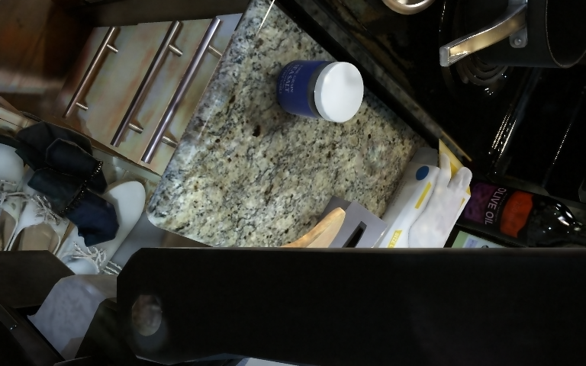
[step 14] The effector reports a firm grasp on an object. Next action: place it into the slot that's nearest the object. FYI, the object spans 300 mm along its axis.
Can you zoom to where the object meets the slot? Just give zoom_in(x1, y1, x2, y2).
zoom_in(290, 200, 390, 300)
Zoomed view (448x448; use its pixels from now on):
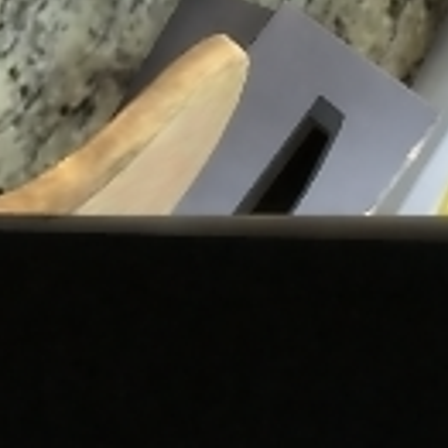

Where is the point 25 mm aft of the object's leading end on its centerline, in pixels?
[145, 192]

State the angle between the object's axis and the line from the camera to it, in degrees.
13

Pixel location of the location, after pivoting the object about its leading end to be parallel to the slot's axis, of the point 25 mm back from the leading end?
[162, 172]

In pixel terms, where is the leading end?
[178, 181]

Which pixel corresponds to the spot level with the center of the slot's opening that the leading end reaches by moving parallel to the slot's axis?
[257, 225]

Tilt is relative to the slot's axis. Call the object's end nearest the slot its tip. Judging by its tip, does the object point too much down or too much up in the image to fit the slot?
up

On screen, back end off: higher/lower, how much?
Lower, 8°

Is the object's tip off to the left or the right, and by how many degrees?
The right, 7°

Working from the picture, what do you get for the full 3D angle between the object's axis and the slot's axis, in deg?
10
